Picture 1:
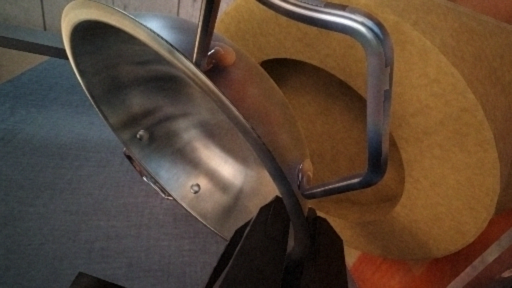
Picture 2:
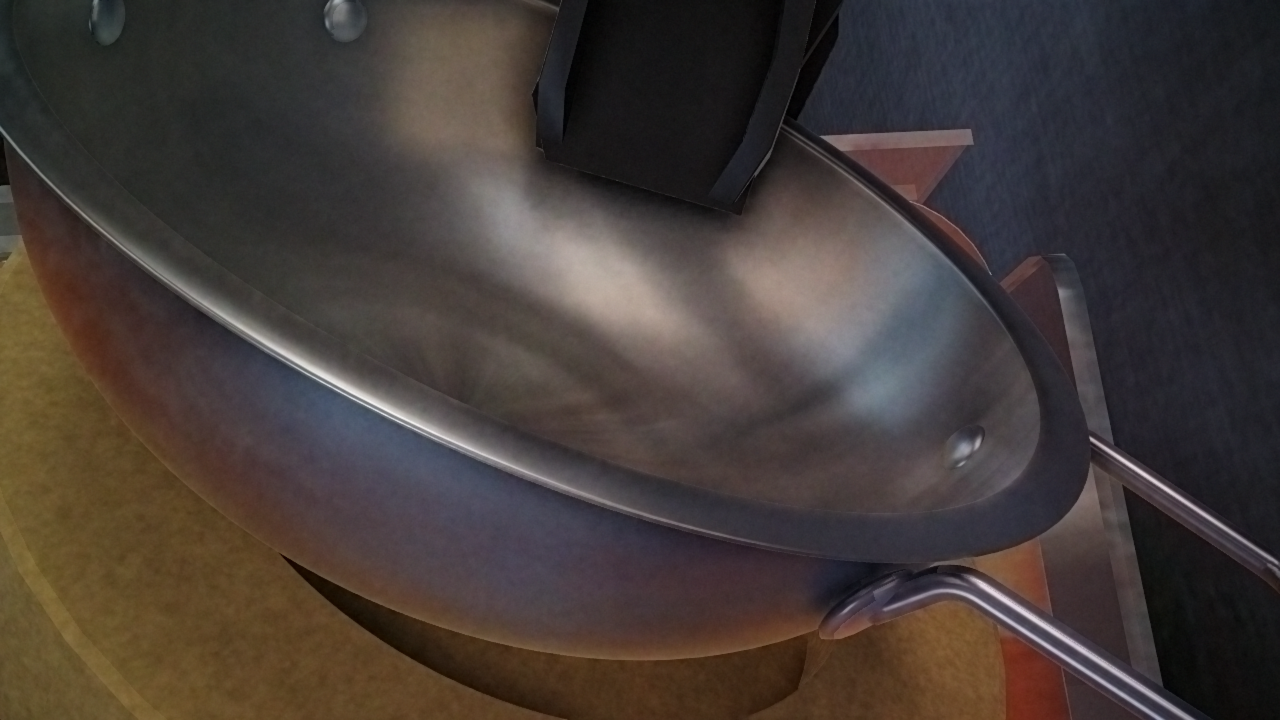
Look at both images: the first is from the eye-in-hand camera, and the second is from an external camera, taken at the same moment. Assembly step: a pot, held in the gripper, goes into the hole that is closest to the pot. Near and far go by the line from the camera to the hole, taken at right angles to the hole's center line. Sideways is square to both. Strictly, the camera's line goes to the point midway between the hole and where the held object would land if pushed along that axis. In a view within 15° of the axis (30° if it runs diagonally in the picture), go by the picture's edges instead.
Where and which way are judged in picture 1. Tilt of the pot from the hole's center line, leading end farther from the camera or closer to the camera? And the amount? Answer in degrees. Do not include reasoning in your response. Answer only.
2 degrees farther

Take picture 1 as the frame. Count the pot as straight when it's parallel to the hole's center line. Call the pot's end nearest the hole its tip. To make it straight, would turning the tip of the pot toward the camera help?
Yes

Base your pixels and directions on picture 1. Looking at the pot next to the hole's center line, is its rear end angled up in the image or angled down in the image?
down

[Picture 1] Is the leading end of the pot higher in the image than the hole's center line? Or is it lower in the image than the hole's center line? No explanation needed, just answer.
higher

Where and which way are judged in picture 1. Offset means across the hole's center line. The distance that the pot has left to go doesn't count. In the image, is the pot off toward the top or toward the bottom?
Top
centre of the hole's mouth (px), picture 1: x=303, y=149
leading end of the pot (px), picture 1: x=234, y=112
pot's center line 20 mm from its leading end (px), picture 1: x=197, y=144
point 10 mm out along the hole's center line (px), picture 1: x=289, y=163
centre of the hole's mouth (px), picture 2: x=548, y=444
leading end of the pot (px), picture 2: x=452, y=431
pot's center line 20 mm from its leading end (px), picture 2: x=533, y=256
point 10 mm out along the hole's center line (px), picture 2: x=581, y=381
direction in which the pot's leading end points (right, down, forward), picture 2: [-0.42, 0.80, 0.43]
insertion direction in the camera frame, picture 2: [-0.42, 0.75, 0.51]
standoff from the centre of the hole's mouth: 16.5 mm
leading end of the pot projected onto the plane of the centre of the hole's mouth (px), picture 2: x=394, y=549
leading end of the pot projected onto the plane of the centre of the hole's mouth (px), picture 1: x=263, y=91
